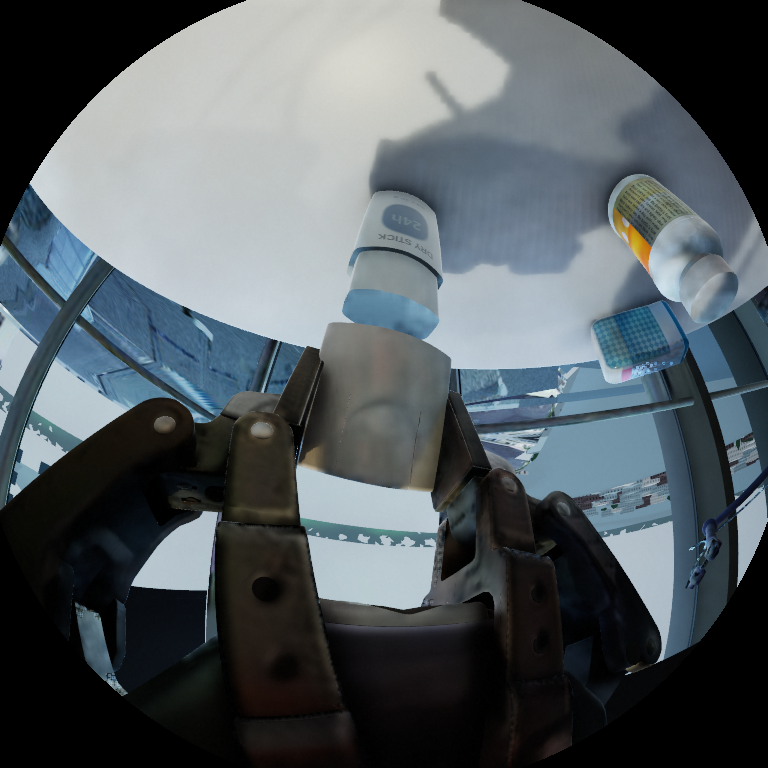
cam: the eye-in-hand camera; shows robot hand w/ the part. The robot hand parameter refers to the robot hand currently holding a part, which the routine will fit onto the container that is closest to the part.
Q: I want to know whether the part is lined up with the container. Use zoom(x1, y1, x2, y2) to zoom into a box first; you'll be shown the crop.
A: zoom(250, 180, 580, 510)
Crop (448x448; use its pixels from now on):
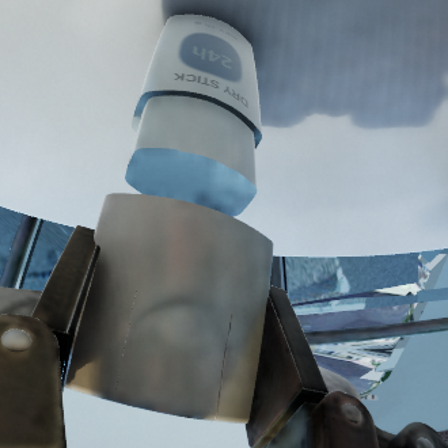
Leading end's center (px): [185, 230]
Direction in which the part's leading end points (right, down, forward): [0.18, -0.93, 0.32]
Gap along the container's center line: 0.0209 m
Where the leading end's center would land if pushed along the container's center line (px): [192, 173]
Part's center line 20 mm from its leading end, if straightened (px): [178, 299]
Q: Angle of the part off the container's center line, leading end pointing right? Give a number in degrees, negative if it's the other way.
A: 5
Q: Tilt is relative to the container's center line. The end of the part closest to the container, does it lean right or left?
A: It leans right.
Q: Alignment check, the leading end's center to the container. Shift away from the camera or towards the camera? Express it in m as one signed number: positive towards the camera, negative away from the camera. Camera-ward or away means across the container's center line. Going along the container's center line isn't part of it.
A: -0.0050
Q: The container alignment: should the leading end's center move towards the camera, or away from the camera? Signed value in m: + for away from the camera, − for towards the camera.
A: 0.0050
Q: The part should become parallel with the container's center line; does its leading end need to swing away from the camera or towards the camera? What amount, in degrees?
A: 11 degrees away
